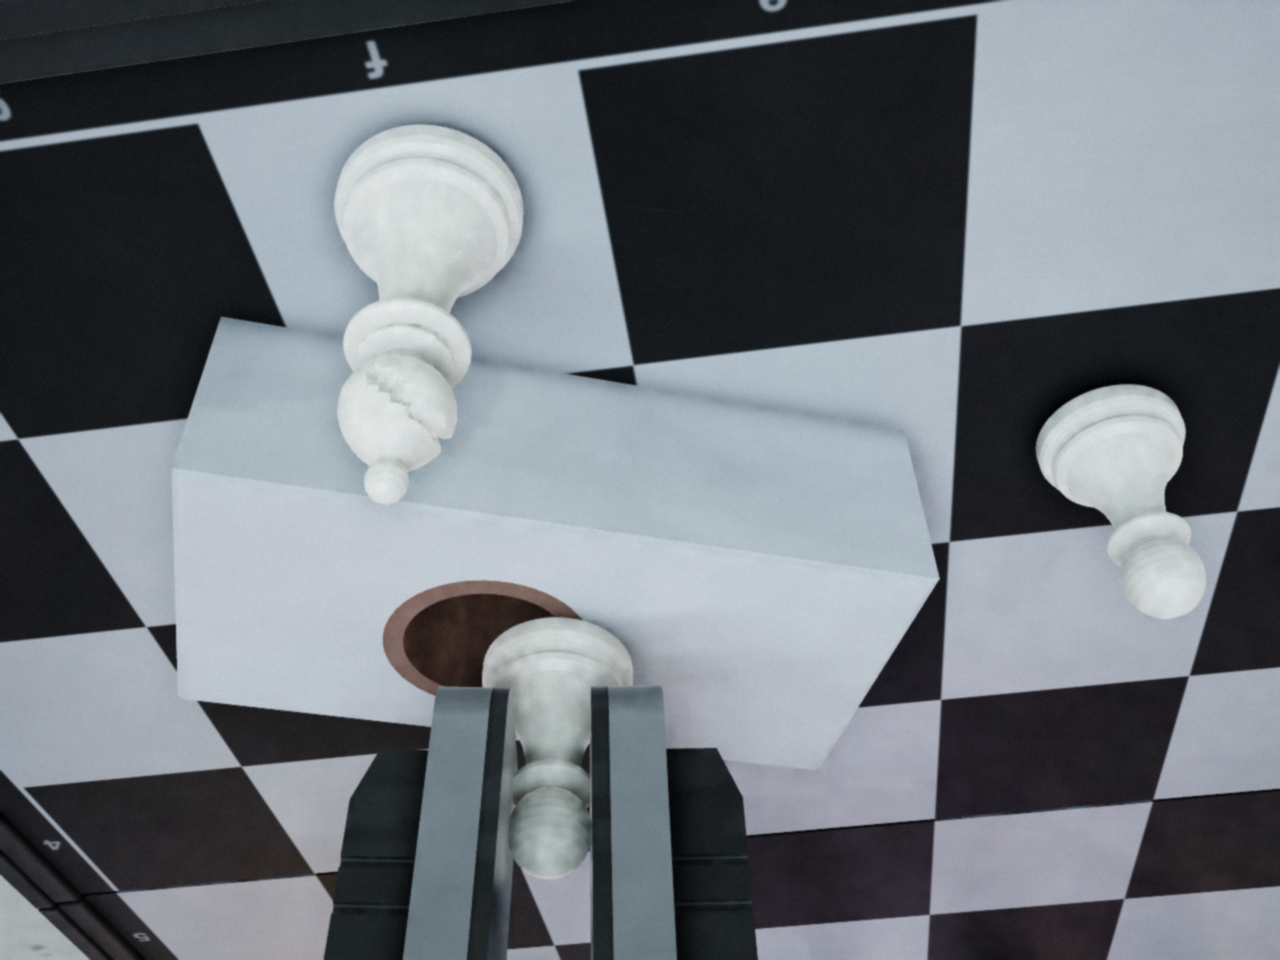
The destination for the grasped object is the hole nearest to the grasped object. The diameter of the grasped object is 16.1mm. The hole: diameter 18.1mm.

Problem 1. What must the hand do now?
Swing the grasped object's rear end 7° farther from the camera, pivoting on its leading end. Move the grasped object 7.7 mm left and 1.8 mm closer to the camera. Then guide it straight in.
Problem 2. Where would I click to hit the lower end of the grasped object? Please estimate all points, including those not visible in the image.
(558, 665)
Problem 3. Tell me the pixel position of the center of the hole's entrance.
(488, 646)
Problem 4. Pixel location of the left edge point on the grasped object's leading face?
(483, 661)
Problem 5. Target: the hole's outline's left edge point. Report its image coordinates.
(403, 643)
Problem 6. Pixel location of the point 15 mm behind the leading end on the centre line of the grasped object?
(552, 777)
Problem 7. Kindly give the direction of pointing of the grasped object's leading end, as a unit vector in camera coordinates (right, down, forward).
[-0.01, -0.63, 0.77]
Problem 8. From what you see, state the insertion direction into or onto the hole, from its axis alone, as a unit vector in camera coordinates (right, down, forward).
[-0.02, -0.72, 0.70]
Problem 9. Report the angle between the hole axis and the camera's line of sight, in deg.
53
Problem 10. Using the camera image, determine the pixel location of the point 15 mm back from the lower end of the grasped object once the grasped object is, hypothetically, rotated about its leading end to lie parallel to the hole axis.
(554, 787)
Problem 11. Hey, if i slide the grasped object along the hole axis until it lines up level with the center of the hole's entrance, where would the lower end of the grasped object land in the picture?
(558, 659)
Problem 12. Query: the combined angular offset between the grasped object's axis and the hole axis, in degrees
7
